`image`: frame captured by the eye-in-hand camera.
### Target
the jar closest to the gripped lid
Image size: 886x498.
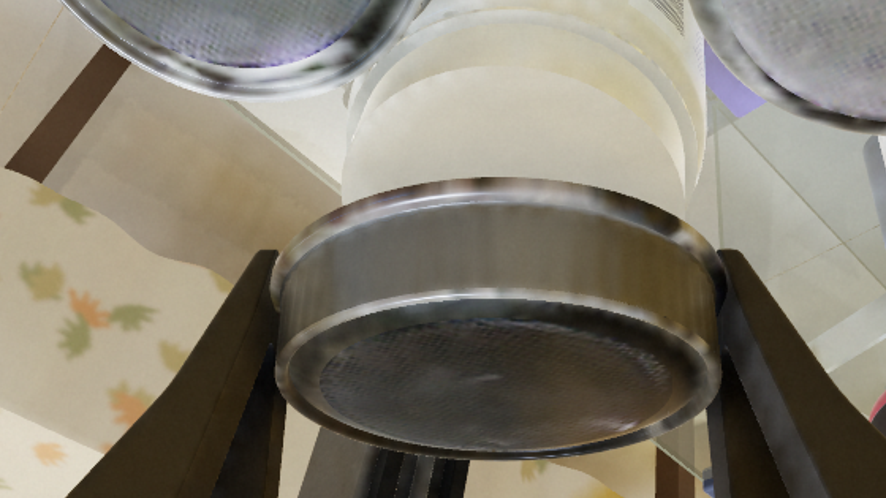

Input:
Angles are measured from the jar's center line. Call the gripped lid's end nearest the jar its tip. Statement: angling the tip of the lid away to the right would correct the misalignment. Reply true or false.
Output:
true
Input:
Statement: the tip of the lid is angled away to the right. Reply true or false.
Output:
false
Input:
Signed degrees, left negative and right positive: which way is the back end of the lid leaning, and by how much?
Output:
+9°
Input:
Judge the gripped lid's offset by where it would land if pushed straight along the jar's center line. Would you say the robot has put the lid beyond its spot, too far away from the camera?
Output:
No
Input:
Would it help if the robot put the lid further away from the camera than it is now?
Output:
Yes
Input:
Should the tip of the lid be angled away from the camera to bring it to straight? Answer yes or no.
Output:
yes
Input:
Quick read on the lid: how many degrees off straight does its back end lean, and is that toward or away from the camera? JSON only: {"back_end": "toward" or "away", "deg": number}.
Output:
{"back_end": "away", "deg": 15}
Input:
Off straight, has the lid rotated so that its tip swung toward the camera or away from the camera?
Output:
Toward the camera
